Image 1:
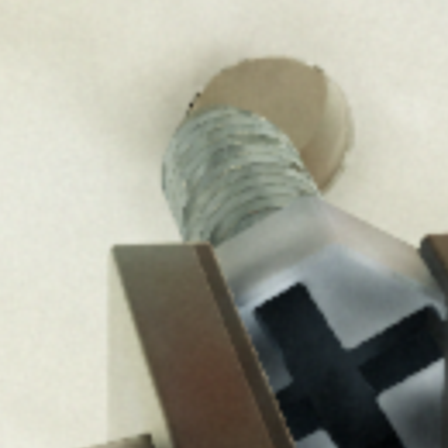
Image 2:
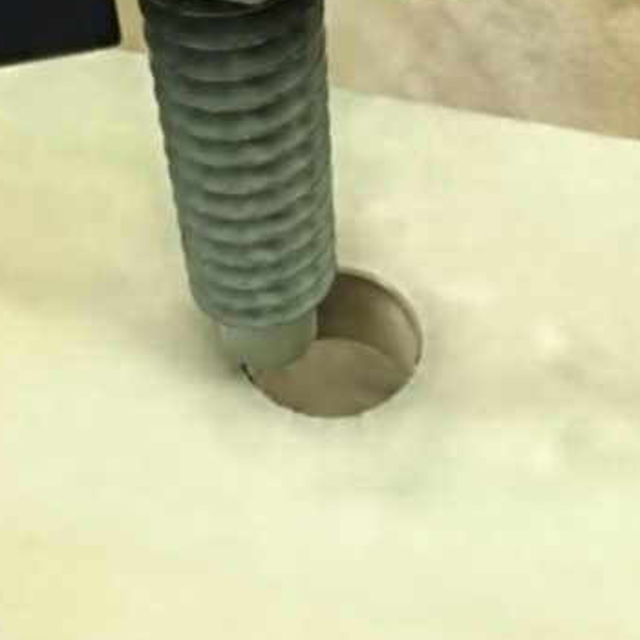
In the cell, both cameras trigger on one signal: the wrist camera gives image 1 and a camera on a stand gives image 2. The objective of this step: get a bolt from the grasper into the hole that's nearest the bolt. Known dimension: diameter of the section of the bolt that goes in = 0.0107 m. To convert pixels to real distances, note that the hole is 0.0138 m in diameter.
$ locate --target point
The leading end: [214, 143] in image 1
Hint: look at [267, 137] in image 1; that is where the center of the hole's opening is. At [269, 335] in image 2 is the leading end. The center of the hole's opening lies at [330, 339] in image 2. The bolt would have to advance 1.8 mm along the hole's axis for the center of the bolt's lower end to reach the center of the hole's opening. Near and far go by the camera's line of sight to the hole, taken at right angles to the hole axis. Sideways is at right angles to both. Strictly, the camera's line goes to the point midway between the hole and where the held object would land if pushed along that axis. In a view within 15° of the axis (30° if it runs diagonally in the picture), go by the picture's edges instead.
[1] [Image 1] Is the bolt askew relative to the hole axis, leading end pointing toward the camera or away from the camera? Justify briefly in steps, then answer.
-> If it were straight, the bolt would be seen about 22° from end-on
It's seen about 20° from end-on
Its rear end leans 22 - 20 = 2° toward the camera, so its leading end points away from the camera
So: Away
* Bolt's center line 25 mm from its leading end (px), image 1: [265, 247]
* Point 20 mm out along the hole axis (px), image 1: [313, 227]
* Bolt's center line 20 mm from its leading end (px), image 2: [249, 157]
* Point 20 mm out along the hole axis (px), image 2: [325, 174]
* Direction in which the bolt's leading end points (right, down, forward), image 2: [0.00, 0.57, 0.82]
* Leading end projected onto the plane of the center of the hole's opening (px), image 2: [270, 347]
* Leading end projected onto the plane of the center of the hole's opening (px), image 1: [211, 136]
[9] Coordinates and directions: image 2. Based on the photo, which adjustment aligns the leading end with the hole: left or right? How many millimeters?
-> Right, 4.7 mm
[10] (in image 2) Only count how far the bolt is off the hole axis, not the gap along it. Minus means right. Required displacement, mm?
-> -4.7 mm
